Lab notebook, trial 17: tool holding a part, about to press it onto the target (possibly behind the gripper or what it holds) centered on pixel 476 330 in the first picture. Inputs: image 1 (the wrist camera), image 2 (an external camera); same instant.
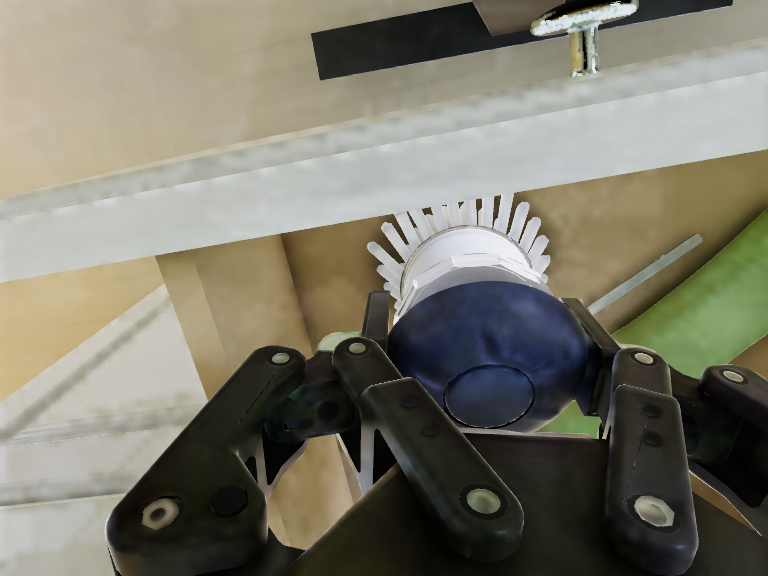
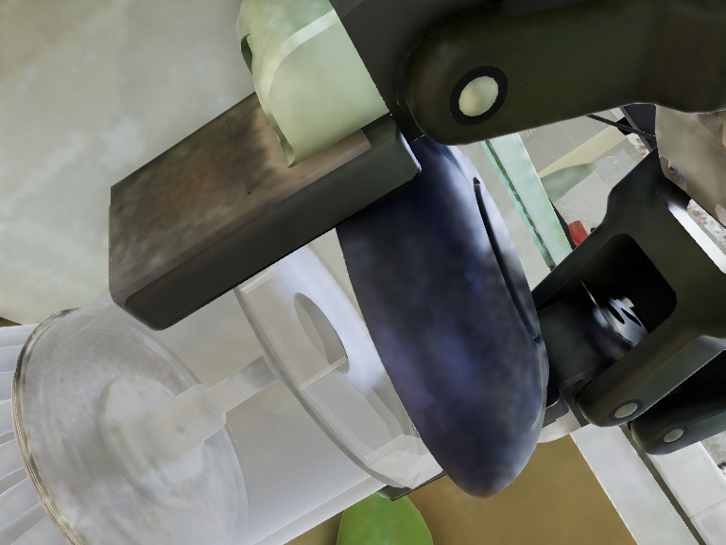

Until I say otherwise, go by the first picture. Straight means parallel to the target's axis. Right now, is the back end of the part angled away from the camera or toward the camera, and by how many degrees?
Away from the camera, 14 degrees
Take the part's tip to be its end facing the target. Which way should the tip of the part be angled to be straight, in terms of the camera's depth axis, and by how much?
Away from the camera, 14°
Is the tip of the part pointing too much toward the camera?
Yes
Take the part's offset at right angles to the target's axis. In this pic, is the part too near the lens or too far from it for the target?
Too far
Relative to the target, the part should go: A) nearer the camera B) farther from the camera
A
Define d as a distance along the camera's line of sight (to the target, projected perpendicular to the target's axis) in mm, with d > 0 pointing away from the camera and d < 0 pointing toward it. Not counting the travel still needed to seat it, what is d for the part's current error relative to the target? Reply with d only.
3.4
